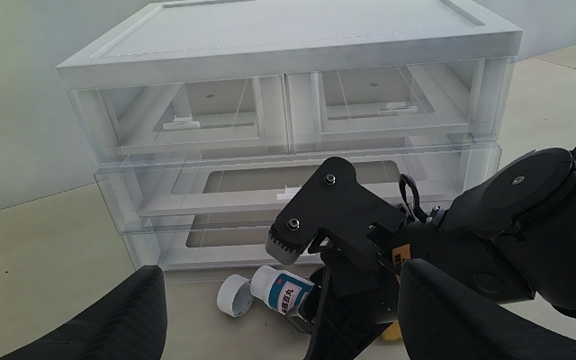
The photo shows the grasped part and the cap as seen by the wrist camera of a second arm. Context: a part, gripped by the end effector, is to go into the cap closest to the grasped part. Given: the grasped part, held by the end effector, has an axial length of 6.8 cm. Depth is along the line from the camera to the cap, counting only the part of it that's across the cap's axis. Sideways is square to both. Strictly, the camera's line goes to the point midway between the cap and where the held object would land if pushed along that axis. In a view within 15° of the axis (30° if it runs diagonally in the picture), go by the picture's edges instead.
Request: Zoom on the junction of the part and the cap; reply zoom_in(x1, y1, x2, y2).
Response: zoom_in(210, 210, 340, 340)
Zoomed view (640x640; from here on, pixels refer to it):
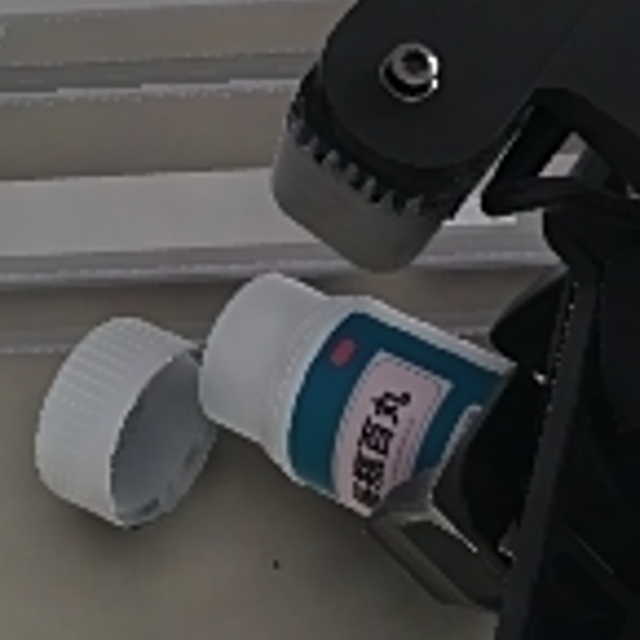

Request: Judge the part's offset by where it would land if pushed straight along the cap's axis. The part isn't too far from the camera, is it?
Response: Yes, it is.

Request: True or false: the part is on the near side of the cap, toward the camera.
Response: False

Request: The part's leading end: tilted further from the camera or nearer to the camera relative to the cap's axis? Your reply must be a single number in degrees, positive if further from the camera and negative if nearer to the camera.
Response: 1

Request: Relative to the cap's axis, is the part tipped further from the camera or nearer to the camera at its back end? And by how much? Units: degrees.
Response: 1 deg nearer

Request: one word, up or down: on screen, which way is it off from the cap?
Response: up

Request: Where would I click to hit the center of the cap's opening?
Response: (167, 437)

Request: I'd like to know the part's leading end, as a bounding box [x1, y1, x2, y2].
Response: [198, 273, 296, 421]

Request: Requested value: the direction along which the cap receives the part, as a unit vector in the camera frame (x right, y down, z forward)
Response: [-0.84, -0.23, 0.49]

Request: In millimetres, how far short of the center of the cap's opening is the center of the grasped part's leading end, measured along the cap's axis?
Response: 2.8 mm

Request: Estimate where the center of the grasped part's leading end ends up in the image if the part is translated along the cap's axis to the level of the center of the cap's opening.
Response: (237, 342)
